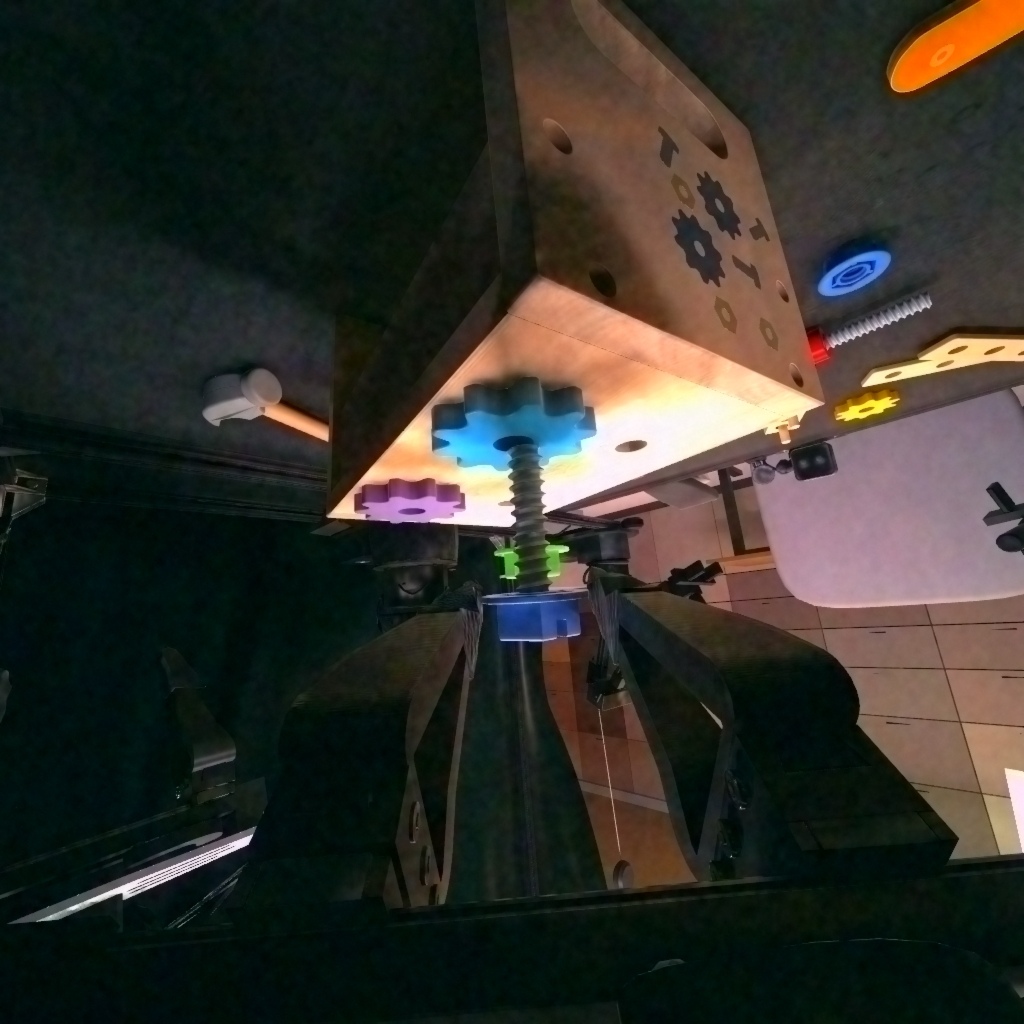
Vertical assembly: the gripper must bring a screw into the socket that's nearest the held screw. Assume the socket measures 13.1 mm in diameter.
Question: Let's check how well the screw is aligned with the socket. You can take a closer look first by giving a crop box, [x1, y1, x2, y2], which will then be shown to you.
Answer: [440, 420, 640, 620]
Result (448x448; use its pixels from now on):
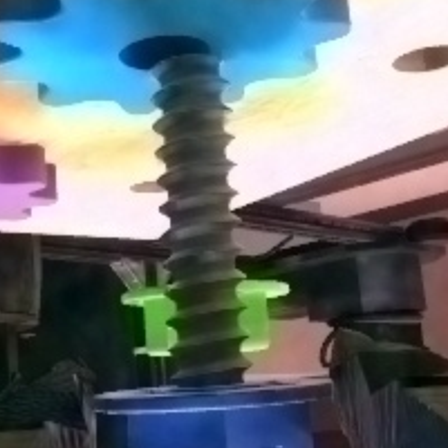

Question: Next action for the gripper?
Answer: Swing the screw's tail end 5 deg nearer to the camera, pivoting on its leading end. Move the screw 2.9 mm to the left. Then slide it straight in.
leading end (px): (185, 62)
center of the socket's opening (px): (164, 54)
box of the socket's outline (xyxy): [119, 35, 209, 71]
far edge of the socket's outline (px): (166, 70)
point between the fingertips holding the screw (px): (207, 362)
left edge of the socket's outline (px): (119, 58)
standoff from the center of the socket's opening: 1.6 mm
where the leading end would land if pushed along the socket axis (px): (184, 52)
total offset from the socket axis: 2.9 mm
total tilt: 5 deg
